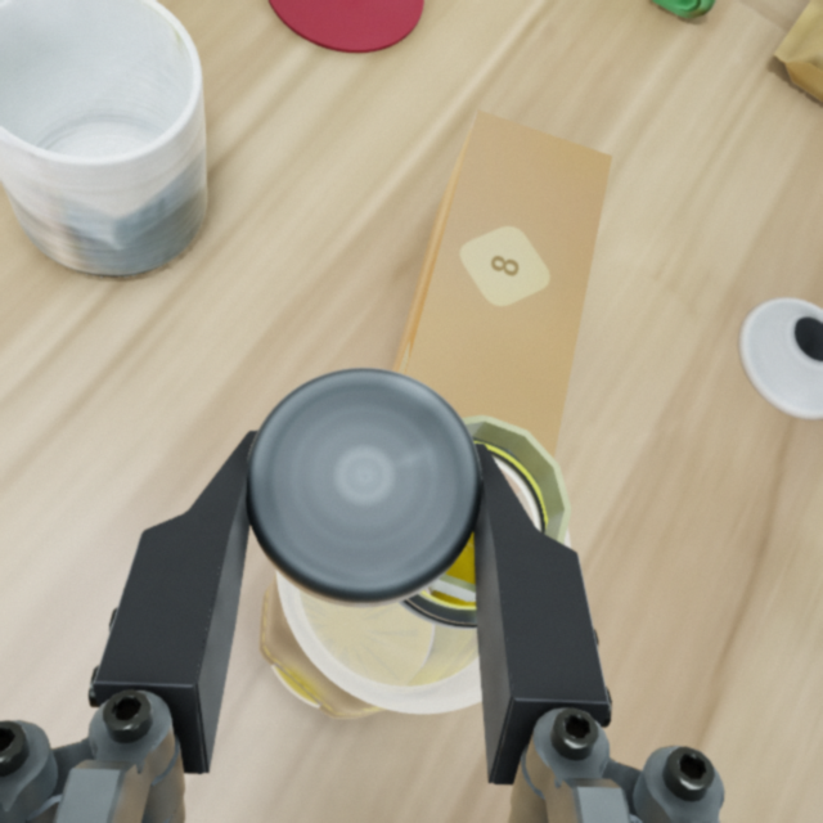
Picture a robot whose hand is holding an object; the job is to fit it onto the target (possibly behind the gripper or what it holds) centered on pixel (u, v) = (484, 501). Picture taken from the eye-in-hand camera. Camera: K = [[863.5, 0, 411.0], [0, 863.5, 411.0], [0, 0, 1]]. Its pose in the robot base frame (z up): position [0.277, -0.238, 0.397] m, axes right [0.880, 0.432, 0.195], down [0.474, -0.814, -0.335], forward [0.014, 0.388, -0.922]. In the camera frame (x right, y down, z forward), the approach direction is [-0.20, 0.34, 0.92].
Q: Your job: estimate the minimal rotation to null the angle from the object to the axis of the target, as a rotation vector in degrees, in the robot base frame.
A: [-6, 5, 0]
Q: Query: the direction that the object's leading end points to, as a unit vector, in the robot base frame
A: [0.09, 0.11, -0.99]
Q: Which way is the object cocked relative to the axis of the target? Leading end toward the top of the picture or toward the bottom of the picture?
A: Up
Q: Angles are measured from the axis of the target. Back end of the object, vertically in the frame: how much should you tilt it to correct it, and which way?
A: 3°, up
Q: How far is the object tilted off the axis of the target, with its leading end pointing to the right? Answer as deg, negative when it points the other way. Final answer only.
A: +8
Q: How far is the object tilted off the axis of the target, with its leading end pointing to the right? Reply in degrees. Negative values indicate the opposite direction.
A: +8
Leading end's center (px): (363, 491)
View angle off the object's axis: 12°
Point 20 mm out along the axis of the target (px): (516, 473)
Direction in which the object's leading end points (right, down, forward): [-0.06, 0.29, 0.96]
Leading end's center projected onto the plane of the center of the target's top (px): (359, 499)
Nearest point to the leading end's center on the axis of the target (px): (493, 493)
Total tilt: 8°
